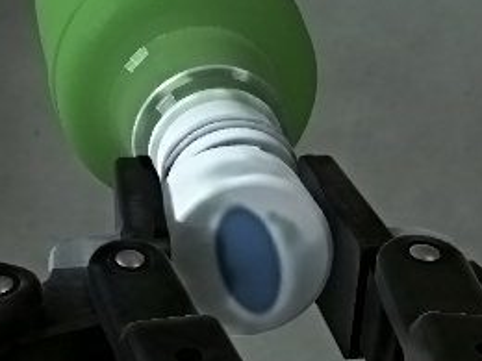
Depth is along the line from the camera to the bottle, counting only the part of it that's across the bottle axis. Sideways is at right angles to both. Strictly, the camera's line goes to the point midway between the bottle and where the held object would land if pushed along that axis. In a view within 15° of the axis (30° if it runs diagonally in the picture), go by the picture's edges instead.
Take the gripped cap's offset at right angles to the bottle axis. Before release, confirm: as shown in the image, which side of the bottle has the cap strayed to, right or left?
Left
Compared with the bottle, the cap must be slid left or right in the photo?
Right
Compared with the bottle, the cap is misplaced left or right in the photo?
Left
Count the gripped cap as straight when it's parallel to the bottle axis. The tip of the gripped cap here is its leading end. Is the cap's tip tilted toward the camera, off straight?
No.
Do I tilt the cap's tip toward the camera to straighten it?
Yes.
